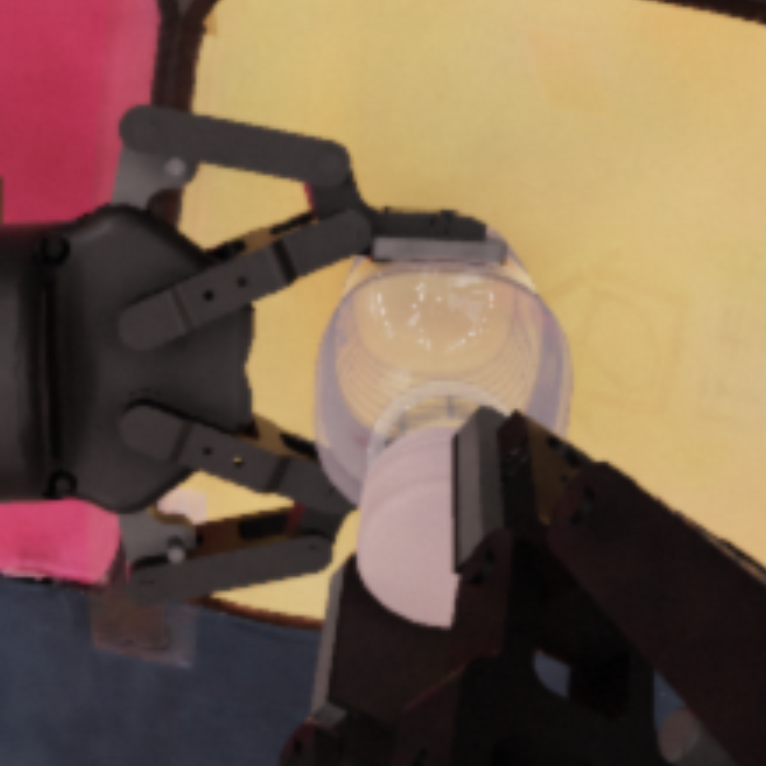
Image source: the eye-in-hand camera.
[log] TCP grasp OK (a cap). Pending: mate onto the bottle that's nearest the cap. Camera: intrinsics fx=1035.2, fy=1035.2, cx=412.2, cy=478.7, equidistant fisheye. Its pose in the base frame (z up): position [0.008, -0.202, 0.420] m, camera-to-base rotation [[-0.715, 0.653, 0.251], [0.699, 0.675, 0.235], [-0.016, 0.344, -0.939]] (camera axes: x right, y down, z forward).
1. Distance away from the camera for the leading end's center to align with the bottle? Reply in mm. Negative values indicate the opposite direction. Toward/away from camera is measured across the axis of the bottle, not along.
0.2
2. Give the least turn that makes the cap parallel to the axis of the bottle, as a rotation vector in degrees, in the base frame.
[10, -12, 0]
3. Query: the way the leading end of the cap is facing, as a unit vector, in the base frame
[-0.21, -0.18, -0.96]
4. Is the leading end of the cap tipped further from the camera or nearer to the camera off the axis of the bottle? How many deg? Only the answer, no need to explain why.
16° nearer
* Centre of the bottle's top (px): (448, 482)
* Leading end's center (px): (451, 500)
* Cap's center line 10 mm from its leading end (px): (450, 535)
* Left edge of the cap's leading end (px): (362, 502)
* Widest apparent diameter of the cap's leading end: 178 px
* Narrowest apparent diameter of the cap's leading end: 142 px
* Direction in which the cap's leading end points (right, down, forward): [0.04, -0.58, 0.81]
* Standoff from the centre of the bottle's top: 9.8 mm
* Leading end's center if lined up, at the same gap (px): (449, 501)
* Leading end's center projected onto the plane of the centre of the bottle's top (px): (450, 481)
